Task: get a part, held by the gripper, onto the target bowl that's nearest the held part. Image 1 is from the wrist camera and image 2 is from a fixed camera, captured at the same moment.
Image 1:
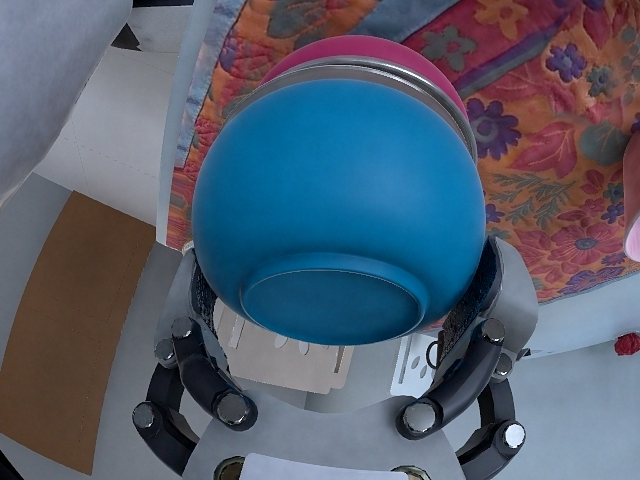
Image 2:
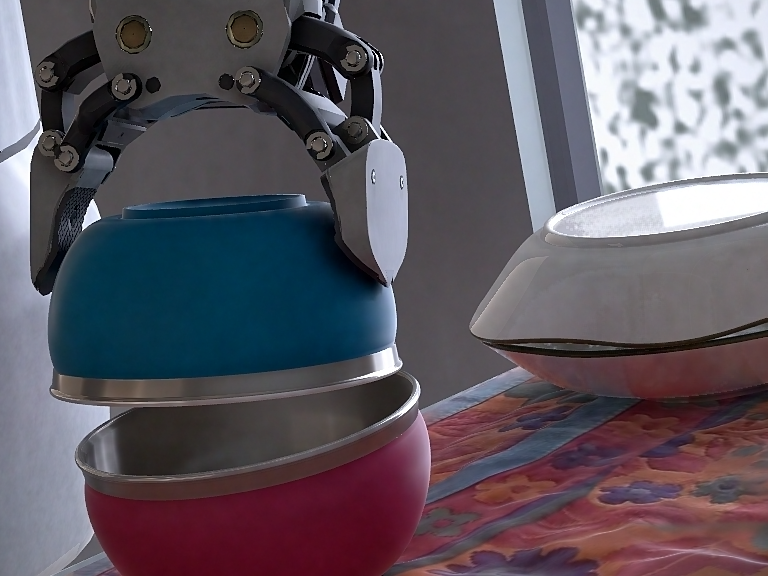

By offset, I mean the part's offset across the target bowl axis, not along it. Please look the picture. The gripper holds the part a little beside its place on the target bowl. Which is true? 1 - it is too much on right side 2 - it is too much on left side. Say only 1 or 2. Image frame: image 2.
2
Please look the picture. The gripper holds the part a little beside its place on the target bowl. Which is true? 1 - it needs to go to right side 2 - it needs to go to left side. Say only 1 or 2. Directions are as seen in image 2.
1
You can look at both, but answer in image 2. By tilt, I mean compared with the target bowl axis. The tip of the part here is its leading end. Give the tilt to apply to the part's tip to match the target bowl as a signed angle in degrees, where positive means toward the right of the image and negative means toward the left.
+7°
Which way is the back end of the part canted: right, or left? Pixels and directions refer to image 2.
It's canted right.
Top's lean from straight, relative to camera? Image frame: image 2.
7° away from the camera.
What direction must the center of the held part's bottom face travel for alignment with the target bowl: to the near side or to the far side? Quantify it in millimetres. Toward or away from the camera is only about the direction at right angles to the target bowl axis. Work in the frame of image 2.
2.5 mm to the near side
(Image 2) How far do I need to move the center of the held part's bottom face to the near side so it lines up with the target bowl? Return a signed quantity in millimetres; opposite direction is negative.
2.5
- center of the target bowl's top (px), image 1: (353, 173)
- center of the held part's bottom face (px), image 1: (340, 192)
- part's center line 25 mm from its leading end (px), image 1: (337, 234)
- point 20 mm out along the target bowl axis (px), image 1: (349, 205)
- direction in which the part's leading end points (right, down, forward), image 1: [0.09, -0.78, 0.62]
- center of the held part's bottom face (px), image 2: (227, 378)
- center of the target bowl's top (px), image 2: (247, 415)
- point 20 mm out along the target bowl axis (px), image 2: (235, 361)
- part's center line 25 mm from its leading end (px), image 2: (221, 307)
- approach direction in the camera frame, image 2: [0.18, 0.96, 0.22]
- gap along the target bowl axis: 13.8 mm
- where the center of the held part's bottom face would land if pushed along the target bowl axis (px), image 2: (234, 416)
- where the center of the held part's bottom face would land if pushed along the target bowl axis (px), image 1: (343, 171)
